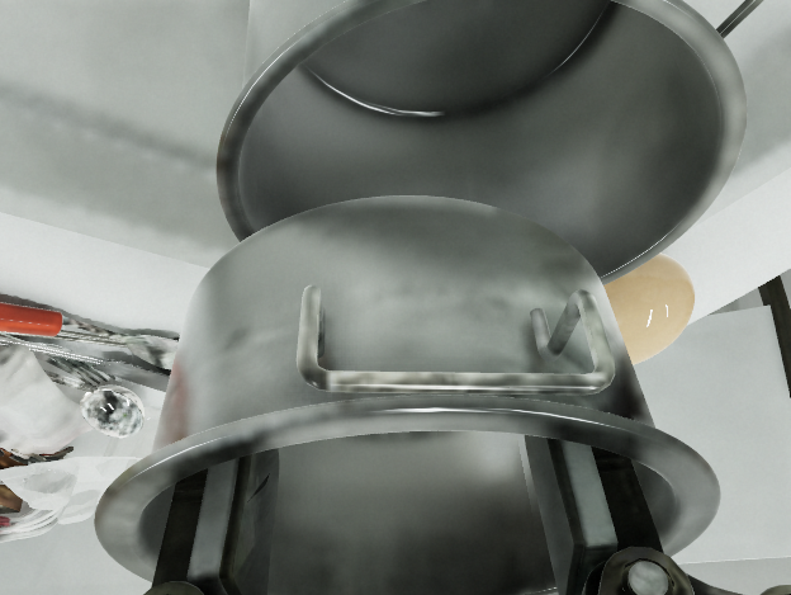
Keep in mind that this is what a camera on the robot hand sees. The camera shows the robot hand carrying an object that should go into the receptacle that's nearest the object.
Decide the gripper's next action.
Tilt the object's rear end 7° farther from the camera, pivoting on its leading end. Shift the object 18.2 mm right and 22.8 mm closer to the camera. Then slide it straight in.
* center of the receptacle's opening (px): (474, 201)
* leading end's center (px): (396, 332)
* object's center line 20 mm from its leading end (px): (400, 418)
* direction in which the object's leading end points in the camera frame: [-0.03, -0.80, 0.60]
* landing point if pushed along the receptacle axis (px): (392, 274)
